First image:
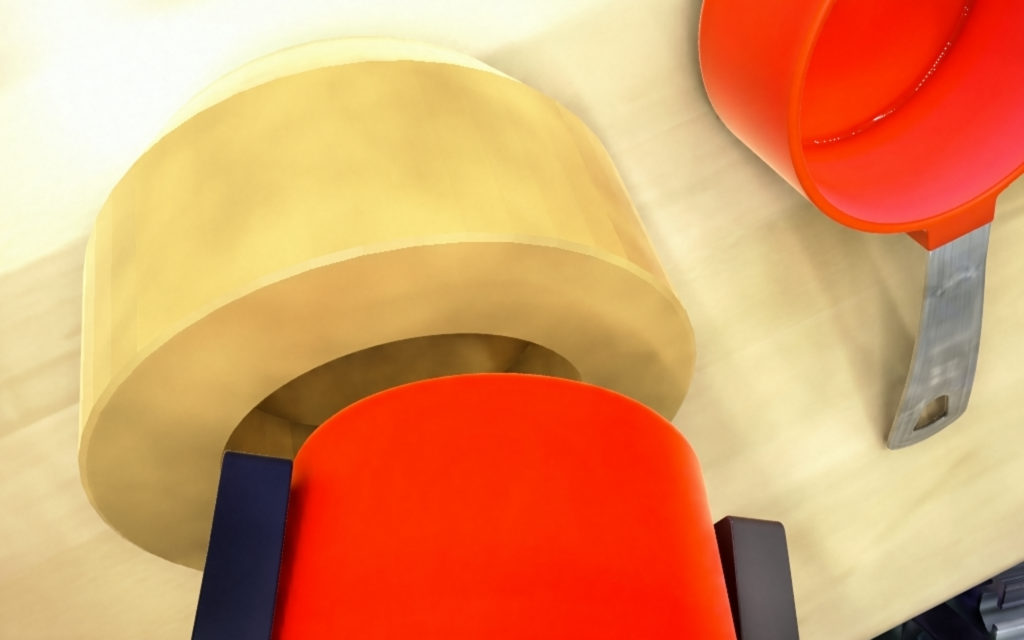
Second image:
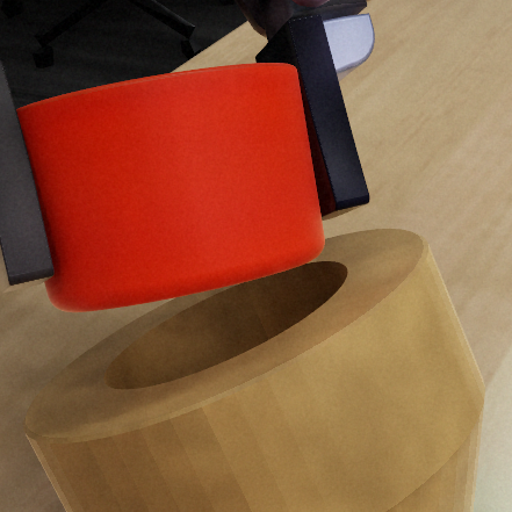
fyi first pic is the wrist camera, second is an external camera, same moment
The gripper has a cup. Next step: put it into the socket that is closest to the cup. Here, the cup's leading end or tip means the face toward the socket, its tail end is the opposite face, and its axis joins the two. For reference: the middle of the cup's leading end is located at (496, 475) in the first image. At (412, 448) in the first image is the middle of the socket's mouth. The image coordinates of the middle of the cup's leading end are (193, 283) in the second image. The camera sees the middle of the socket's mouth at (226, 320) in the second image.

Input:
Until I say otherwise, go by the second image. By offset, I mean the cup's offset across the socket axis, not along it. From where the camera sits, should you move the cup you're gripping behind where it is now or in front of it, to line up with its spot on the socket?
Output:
Behind

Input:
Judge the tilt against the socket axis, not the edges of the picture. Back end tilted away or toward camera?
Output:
away

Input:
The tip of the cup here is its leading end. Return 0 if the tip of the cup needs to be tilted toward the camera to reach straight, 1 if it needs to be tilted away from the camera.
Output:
1

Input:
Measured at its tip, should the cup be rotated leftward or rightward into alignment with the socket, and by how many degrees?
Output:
Rightward, 12.9°

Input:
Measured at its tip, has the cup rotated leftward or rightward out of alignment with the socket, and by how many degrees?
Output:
Leftward, 12.9°

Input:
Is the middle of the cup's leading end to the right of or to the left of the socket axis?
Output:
Left

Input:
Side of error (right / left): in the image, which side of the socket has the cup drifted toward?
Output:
Left

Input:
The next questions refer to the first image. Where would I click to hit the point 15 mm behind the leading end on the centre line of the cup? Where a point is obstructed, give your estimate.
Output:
(496, 589)

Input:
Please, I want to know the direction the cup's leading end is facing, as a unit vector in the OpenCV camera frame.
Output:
[-0.01, -0.79, 0.62]

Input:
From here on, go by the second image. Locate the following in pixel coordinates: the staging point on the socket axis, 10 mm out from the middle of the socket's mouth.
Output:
(206, 276)

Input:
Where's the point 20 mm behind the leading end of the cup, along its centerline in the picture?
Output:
(171, 176)

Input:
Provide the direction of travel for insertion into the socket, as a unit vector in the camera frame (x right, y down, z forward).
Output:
[0.38, 0.90, 0.22]

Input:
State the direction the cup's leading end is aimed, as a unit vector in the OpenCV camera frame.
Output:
[0.19, 0.98, 0.07]

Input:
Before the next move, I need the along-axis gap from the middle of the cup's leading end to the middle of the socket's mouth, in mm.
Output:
12.6

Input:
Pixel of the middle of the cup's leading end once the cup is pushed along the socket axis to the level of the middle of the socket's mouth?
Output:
(221, 342)

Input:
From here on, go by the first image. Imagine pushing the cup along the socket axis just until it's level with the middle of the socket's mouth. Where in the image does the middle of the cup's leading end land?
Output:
(473, 394)
